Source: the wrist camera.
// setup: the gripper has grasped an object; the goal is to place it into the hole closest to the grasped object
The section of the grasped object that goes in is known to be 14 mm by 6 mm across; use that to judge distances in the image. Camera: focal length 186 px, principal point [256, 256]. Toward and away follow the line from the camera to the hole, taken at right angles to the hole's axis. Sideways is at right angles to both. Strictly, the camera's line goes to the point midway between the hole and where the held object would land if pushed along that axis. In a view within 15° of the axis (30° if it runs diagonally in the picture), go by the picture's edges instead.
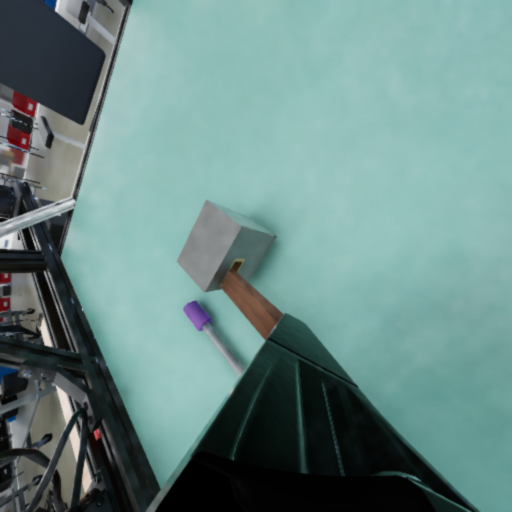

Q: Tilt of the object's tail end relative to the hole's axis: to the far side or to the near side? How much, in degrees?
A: Near side, 1 degree
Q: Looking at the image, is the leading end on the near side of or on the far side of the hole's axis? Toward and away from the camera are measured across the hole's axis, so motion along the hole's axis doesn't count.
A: Near side
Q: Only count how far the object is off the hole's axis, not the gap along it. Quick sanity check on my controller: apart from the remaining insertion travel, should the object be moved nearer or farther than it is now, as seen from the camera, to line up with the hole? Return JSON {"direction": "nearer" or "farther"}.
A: {"direction": "farther"}
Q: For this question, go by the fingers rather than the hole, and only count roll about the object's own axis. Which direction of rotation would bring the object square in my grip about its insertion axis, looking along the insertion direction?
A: Clockwise
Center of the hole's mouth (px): [232, 272]
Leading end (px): [226, 278]
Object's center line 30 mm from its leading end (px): [264, 317]
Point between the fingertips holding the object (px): [279, 333]
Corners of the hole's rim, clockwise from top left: [234, 261], [243, 261], [230, 282], [221, 283]
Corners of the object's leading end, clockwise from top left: [227, 269], [232, 267], [225, 286], [220, 288]
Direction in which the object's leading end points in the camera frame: [-0.69, -0.57, 0.45]
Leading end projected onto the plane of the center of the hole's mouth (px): [224, 276]
